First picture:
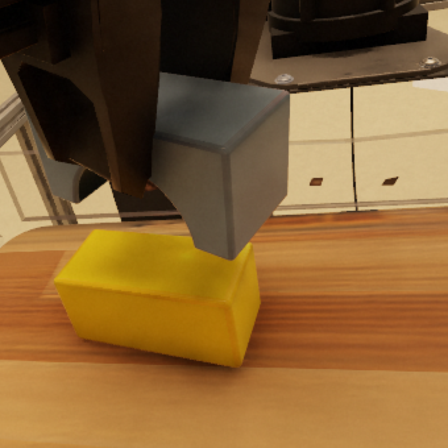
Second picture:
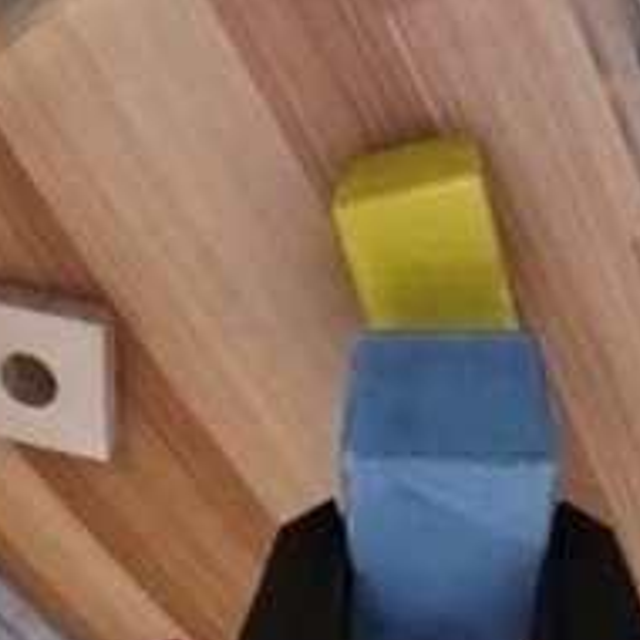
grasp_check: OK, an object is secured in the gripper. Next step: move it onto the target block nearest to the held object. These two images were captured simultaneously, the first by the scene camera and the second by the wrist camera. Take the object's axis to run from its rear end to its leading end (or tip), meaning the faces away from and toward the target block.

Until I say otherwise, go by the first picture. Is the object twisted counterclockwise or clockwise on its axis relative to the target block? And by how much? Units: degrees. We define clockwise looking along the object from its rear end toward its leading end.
Clockwise, 14 degrees

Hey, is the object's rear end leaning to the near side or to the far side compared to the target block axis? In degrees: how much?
Near side, 4 degrees

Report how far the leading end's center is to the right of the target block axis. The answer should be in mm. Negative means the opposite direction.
8.7

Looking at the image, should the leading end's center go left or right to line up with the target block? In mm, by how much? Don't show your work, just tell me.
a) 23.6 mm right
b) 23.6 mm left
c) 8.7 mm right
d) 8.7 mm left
d

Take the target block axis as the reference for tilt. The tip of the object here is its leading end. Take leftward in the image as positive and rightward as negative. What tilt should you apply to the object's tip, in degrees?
-4°

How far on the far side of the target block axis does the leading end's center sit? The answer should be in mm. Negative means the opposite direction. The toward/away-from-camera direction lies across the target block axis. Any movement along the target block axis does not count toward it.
-9.0

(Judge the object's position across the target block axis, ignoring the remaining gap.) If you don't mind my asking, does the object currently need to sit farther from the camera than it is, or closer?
farther

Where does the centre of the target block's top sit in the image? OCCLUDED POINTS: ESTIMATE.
(150, 259)

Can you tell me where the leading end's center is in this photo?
(164, 196)

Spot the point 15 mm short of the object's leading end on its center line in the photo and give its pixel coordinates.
(156, 148)

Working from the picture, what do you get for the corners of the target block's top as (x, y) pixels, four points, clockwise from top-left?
(92, 226), (253, 239), (228, 304), (49, 280)

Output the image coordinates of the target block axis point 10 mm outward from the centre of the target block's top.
(143, 235)

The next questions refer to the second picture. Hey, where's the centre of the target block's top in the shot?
(442, 327)

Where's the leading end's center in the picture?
(443, 463)

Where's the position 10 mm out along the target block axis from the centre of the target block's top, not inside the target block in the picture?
(443, 354)

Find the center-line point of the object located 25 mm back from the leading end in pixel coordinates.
(446, 574)

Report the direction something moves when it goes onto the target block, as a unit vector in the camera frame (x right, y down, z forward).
[-0.01, -0.54, 0.84]

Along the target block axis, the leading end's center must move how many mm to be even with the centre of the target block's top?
27.0 mm

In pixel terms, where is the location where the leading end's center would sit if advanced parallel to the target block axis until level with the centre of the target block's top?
(441, 380)

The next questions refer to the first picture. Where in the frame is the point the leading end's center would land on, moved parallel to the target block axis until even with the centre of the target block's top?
(182, 270)

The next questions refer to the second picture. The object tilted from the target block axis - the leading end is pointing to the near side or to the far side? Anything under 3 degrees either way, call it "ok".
Near side
